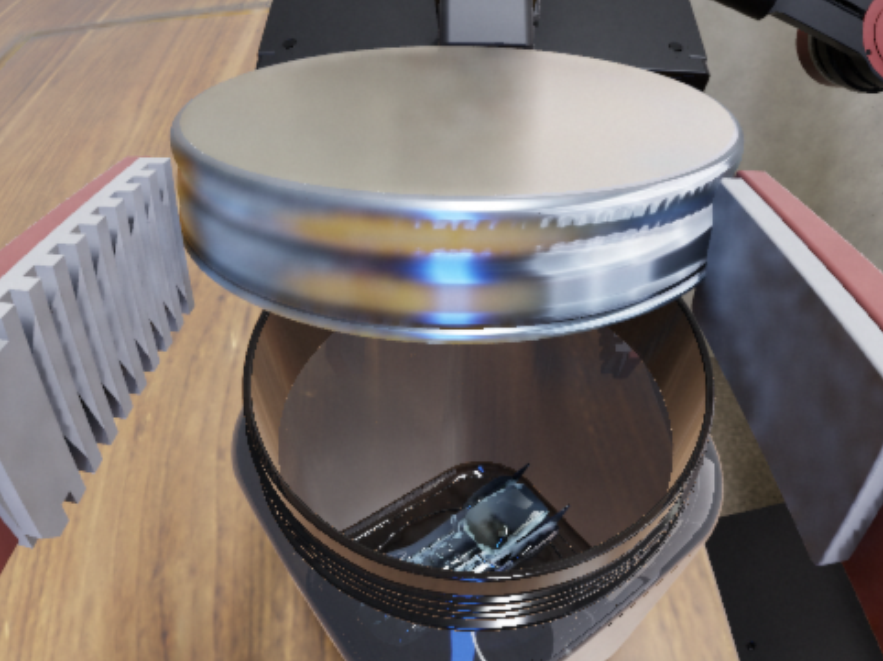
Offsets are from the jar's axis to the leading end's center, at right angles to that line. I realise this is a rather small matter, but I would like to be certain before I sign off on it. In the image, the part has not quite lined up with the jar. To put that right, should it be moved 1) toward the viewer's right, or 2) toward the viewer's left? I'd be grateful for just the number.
1

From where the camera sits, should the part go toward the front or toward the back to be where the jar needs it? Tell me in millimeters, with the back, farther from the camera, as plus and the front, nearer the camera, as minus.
-15 mm

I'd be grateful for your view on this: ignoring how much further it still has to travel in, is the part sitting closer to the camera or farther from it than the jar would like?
farther

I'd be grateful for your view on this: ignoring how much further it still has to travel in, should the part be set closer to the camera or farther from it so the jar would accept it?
closer

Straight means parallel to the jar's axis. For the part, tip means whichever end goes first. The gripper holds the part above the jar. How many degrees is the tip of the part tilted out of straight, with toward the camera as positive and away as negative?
+15°

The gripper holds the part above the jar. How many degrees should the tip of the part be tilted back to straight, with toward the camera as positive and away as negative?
-15°
